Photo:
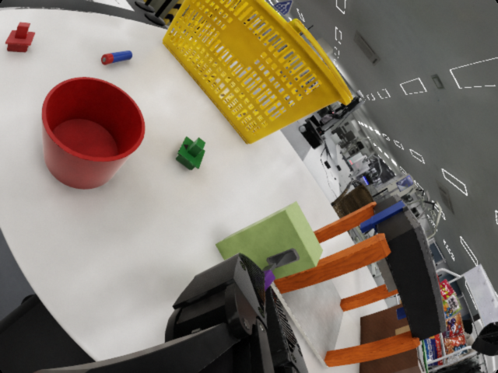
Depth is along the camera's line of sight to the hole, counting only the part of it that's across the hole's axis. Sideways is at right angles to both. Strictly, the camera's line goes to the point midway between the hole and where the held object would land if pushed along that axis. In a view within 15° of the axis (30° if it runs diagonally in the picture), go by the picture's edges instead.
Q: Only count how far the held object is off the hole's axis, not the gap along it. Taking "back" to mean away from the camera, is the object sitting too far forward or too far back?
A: too far back
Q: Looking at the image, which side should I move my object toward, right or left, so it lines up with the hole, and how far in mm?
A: Right, 3.5 mm
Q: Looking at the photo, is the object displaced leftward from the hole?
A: Yes
